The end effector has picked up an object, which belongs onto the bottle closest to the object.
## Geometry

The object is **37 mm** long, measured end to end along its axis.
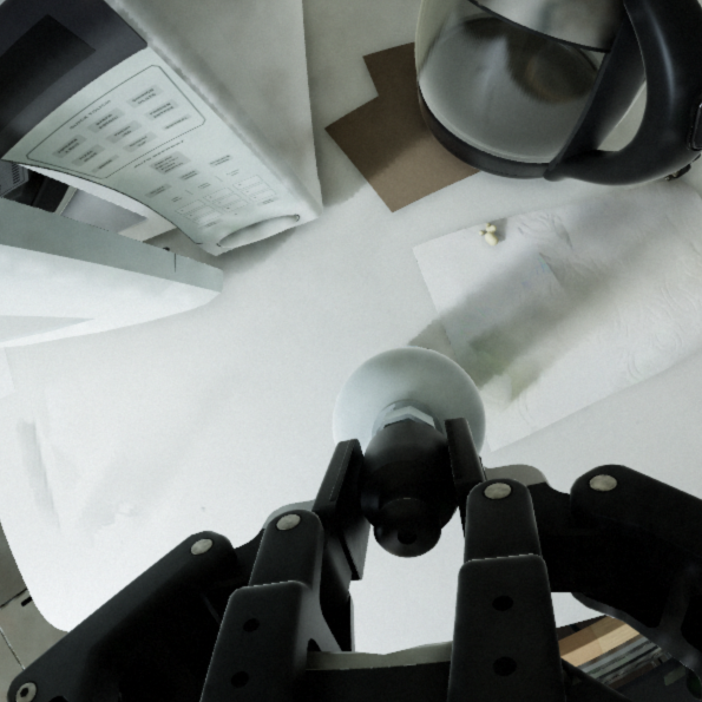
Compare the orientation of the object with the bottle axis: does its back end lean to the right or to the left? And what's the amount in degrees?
1° right
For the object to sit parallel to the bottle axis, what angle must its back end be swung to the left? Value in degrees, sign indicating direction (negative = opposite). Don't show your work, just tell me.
1
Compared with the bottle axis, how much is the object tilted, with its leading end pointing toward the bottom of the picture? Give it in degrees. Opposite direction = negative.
-11
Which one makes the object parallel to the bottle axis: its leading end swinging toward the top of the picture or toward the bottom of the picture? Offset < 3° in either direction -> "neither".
Down
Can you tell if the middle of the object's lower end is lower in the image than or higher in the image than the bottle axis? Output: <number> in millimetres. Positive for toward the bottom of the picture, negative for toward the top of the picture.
2.8
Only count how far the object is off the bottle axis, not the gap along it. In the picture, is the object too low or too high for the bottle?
It's too low in the picture.
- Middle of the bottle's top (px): [405, 448]
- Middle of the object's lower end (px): [409, 462]
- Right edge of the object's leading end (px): [455, 461]
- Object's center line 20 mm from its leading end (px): [408, 497]
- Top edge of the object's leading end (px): [409, 419]
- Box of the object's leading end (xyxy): [364, 420, 455, 500]
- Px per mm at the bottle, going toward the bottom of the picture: 3.1
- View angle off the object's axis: 28°
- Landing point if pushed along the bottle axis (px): [410, 457]
